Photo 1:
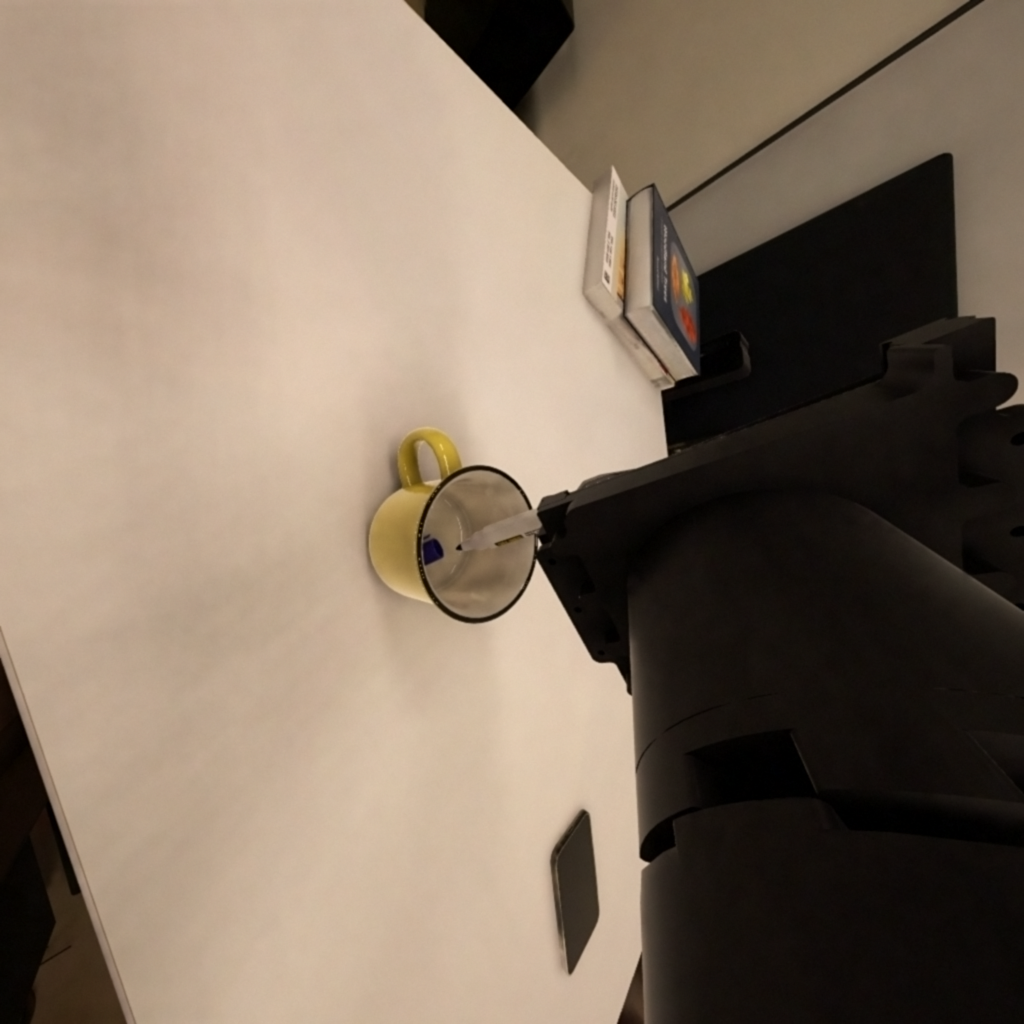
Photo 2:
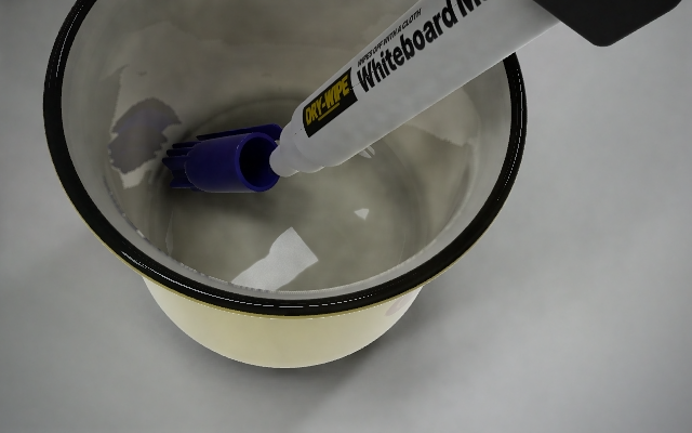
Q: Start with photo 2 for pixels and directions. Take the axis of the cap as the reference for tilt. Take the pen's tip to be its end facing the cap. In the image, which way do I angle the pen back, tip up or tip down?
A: Tip up
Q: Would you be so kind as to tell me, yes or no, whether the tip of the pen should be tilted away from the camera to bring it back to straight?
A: No
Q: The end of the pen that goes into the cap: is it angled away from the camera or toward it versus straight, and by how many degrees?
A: Away from the camera, 13.2°
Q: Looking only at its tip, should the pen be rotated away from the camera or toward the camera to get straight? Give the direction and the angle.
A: Toward the camera, 13.2°
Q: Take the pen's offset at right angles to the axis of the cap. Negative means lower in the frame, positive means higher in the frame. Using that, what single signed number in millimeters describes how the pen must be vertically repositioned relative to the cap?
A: +2.6 mm
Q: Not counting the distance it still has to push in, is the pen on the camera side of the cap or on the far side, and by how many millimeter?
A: On the camera side, 5.5 mm.
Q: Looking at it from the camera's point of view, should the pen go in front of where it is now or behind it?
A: behind
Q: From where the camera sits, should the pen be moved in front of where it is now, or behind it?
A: behind
